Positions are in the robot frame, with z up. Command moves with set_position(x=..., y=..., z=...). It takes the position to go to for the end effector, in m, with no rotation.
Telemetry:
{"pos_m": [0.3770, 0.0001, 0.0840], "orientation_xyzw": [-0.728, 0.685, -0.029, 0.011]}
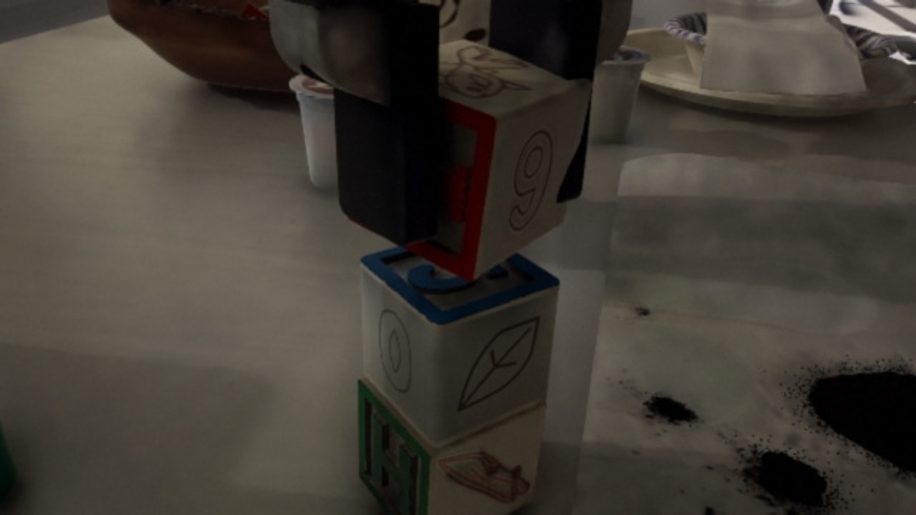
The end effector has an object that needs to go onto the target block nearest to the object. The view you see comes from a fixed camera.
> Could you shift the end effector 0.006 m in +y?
set_position(x=0.3770, y=0.0061, z=0.0840)
